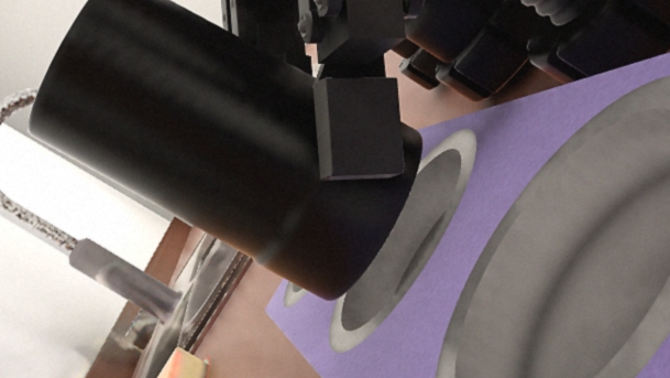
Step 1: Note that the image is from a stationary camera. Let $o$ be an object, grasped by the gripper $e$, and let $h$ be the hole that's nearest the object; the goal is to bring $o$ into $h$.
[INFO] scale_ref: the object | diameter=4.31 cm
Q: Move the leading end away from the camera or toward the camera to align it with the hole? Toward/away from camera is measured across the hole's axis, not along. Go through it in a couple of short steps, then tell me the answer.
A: Leading end at (371, 215), hole at (398, 238)
Gap along the axis ≈ 6.8 mm
Pushed straight in, it lands at (397, 231)
Its miss has a component of 4.8 px away from the camera
Scale that way ≈ 1.09 px/mm
Offset = 4.8 / 1.09 = 4.4 mm
Answer: Toward
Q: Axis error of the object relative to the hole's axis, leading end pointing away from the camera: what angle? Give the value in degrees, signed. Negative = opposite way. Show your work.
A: If it were straight, the object would be seen about 78° from end-on
It's seen about 76° from end-on
Its tail end leans 78 - 76 = 2° toward the camera, so its leading end points away from the camera
Answer: 2
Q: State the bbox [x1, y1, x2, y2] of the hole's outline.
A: [341, 149, 460, 330]
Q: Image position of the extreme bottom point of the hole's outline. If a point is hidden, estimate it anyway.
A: (343, 327)
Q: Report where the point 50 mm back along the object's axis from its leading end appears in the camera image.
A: (175, 108)
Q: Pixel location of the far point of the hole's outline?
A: (379, 225)
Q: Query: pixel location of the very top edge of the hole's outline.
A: (454, 148)
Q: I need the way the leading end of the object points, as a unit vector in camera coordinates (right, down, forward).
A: [0.87, 0.48, 0.11]
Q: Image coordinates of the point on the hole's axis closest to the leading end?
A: (372, 222)
